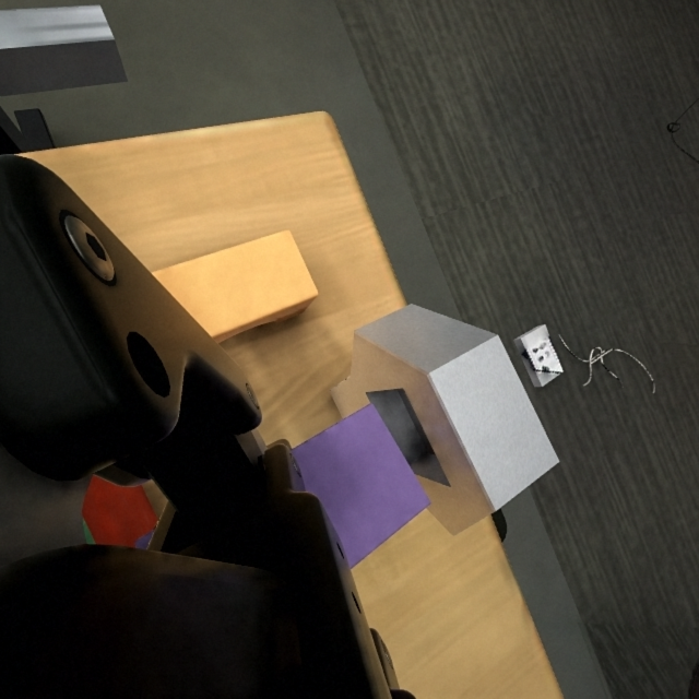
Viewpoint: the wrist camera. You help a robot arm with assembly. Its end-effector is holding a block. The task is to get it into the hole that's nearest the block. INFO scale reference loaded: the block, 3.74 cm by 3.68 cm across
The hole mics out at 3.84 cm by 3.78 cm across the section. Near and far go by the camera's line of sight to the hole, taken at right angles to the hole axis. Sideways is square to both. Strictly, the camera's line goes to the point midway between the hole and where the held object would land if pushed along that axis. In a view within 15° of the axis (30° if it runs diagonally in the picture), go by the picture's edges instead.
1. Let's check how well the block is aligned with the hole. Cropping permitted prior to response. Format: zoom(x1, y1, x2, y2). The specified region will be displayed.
zoom(240, 300, 510, 570)
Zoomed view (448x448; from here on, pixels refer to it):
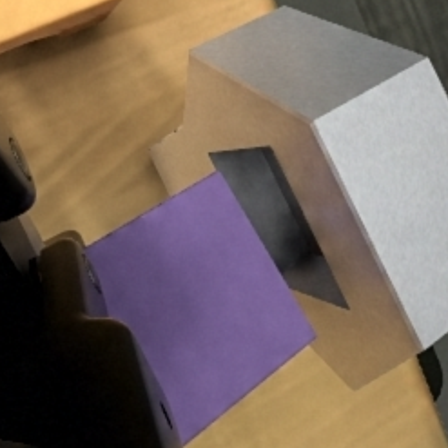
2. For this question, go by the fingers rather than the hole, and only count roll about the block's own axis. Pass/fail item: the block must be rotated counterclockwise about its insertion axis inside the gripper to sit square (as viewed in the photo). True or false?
False
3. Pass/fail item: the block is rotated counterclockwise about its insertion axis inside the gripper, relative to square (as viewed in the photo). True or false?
True
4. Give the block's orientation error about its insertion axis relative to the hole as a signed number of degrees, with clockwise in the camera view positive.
-10.8°
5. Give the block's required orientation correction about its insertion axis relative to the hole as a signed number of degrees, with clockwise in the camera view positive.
10.8°
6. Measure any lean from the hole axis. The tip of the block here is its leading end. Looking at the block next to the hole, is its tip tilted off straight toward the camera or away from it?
Its tip is tilted off away from the camera.
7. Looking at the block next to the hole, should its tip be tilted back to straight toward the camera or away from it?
Its tip should be tilted back toward the camera.
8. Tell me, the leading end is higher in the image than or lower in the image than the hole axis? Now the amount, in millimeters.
2.9 mm lower
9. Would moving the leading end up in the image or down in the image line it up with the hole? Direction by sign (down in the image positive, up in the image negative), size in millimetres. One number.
-2.9
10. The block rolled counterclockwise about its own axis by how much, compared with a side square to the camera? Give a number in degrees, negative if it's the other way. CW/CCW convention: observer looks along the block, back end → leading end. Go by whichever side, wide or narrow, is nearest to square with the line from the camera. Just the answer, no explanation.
-7.1
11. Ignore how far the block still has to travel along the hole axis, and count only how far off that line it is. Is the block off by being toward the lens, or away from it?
Toward the lens, 3.0 mm.
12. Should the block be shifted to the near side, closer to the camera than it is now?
No
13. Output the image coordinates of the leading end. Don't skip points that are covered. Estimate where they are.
[230, 261]
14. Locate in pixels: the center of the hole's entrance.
[270, 221]
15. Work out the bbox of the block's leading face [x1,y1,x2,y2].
[164, 169, 318, 338]
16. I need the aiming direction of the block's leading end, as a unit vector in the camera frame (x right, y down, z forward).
[0.81, -0.39, 0.45]
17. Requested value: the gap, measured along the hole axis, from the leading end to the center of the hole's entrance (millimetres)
14.0
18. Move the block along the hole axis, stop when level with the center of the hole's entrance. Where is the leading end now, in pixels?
[280, 230]
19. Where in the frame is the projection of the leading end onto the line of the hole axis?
[220, 251]
